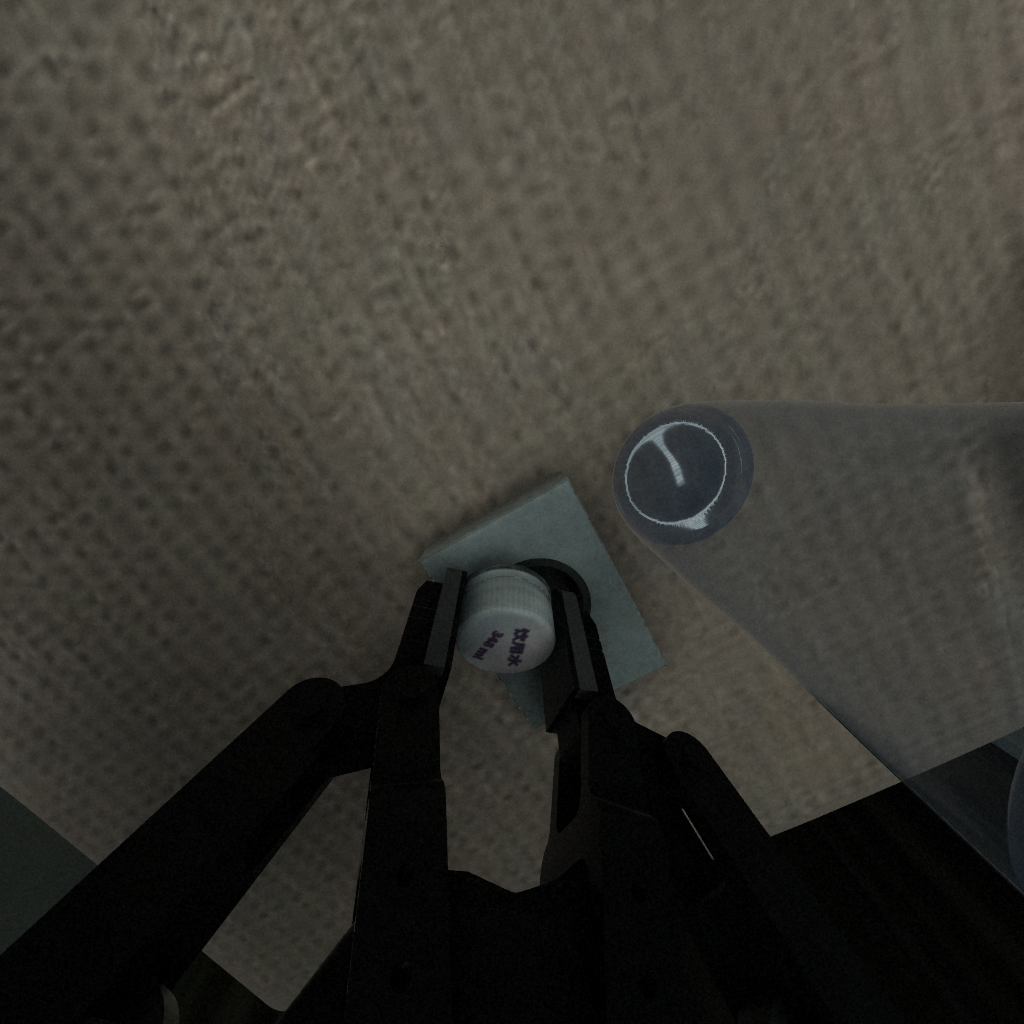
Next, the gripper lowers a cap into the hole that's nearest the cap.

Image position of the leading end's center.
(505, 598)
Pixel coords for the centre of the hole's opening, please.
(539, 607)
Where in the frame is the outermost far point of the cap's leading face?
(510, 628)
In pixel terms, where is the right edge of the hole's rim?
(583, 602)
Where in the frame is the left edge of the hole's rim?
(494, 612)
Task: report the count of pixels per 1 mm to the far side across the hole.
2.4
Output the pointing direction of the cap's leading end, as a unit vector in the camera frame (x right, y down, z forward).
[0.00, -0.54, 0.84]
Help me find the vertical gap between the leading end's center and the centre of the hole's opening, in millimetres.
7.8 mm
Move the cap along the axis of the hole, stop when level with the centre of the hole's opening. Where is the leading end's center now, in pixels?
(505, 587)
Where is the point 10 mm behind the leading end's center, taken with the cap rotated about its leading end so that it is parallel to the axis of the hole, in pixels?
(505, 613)
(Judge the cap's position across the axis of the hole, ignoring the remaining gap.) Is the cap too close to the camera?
Yes.
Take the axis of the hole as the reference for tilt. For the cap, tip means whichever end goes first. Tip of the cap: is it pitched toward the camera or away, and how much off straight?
Toward, 18°
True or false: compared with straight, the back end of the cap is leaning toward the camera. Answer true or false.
false
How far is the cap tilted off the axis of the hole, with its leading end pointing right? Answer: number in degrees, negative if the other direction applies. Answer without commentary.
4
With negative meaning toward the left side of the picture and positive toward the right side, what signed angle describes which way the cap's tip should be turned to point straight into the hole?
-4°
